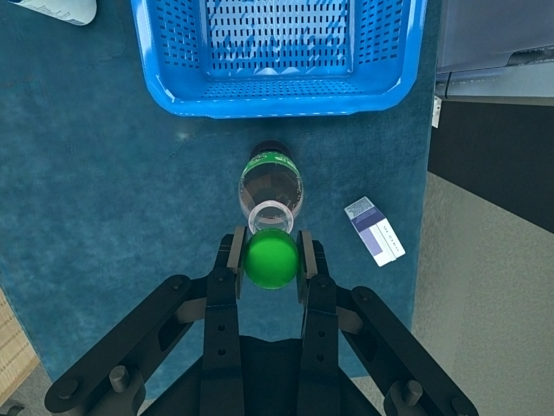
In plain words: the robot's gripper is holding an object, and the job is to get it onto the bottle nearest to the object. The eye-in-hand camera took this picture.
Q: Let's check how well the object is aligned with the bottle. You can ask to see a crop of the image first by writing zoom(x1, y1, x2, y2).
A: zoom(220, 200, 320, 300)
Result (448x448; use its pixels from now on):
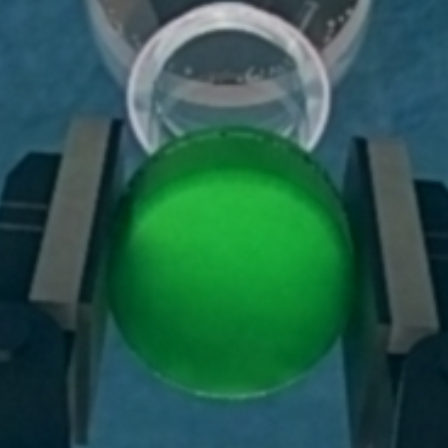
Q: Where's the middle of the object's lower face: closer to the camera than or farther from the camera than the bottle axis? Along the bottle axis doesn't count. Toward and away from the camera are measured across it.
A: closer
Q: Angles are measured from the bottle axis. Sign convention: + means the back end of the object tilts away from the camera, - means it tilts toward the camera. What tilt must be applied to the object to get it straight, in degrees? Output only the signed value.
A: +9
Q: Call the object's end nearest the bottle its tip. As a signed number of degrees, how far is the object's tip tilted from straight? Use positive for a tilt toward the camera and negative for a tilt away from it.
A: -9°
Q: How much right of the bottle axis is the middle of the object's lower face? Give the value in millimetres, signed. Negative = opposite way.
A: 0.3
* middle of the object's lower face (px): [230, 236]
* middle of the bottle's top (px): [228, 146]
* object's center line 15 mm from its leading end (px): [231, 283]
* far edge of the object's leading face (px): [231, 343]
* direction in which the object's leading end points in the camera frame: [-0.02, -0.23, 0.97]
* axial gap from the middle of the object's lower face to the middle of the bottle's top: 29.8 mm
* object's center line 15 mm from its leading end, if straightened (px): [231, 300]
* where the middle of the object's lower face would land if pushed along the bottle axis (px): [230, 135]
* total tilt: 9°
